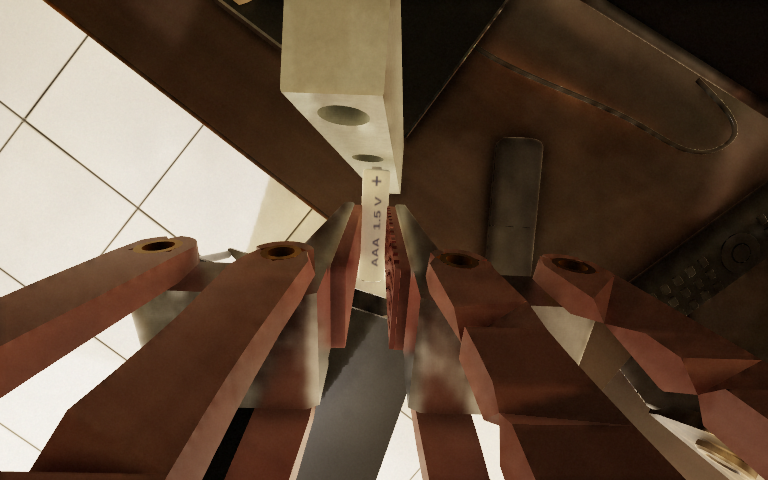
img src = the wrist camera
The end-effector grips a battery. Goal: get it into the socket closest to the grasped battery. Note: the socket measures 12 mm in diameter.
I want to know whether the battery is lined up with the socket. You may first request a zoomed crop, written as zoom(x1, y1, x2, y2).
zoom(320, 120, 460, 260)
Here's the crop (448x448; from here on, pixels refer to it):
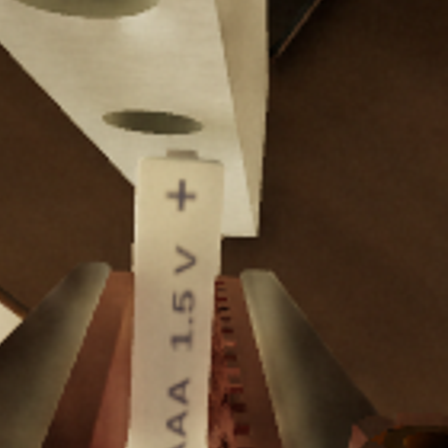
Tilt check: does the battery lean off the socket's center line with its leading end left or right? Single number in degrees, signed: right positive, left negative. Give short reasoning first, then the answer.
Leading end at (182, 150)
30 mm back along its center line: (169, 398)
If it were straight, that would be at (165, 403)
The difference has a component of 4.5 px right
At about 8.2 px/mm, that's 4.5 / 8.2 = 0.5 mm
Its tail end leans asin(0.5 / 30) = 1° that way, so its leading end points left
Answer: -1
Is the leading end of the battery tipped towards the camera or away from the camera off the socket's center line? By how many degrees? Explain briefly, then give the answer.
If it were straight, the battery would be seen about 79° from end-on
It's seen about 87° from end-on
Its tail end leans 87 - 79 = 8° away from the camera, so its leading end points towards the camera
Answer: Towards, 8°
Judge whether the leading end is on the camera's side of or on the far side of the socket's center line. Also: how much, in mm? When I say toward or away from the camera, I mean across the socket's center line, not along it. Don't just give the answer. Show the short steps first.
Leading end at (182, 150), socket at (153, 123)
Gap along the axis ≈ 3.0 mm
Pushed straight in, it lands at (184, 123)
Its miss has a component of 1.8 px towards the camera
Scale that way ≈ 1.93 px/mm
Offset = 1.8 / 1.93 = 0.9 mm
Answer: Camera's side, 0.9 mm
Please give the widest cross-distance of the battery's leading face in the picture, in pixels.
87 px
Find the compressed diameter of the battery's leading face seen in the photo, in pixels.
5 px
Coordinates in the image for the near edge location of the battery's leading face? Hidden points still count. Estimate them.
(183, 147)
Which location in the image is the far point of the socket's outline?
(153, 134)
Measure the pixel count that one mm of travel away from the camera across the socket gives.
1.9
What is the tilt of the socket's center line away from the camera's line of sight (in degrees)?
77°
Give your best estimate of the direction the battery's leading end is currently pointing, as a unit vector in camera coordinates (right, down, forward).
[0.06, -0.98, -0.20]
